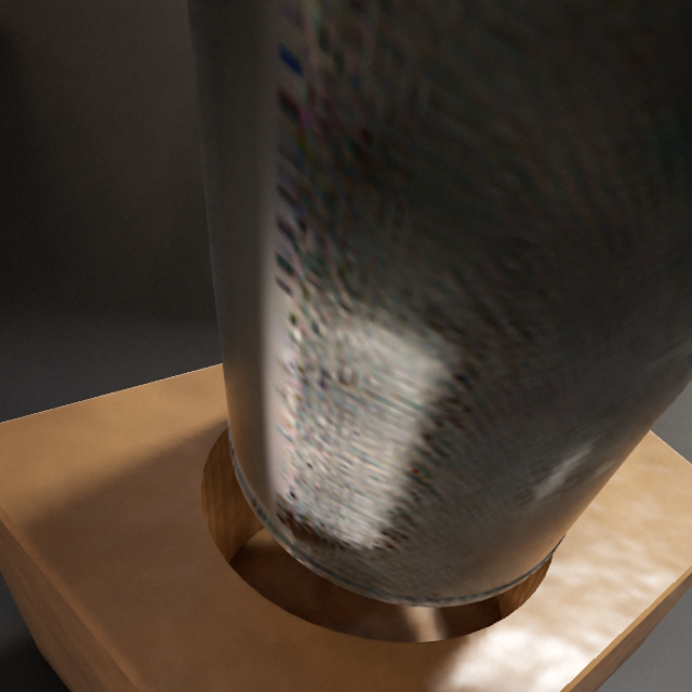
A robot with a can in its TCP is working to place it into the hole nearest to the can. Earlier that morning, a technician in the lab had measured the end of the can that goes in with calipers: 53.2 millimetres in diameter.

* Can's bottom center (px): [417, 449]
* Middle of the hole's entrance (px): [394, 494]
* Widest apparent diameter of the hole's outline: 359 px
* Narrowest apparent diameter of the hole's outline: 252 px
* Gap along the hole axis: 7.6 mm
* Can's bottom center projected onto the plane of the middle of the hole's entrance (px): [408, 482]

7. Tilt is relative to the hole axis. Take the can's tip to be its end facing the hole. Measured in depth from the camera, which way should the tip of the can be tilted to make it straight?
Toward the camera

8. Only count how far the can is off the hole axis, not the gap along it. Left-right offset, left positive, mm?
-1.8 mm

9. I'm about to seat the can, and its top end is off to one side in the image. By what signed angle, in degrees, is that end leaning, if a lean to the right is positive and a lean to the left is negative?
3°

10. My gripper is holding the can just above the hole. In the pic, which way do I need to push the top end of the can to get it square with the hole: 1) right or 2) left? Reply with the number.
2

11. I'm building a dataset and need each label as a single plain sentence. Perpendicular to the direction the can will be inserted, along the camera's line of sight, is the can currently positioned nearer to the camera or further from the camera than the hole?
It is positioned further from the camera.

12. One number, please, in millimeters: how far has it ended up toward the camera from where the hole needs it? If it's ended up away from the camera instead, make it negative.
-3.4 mm
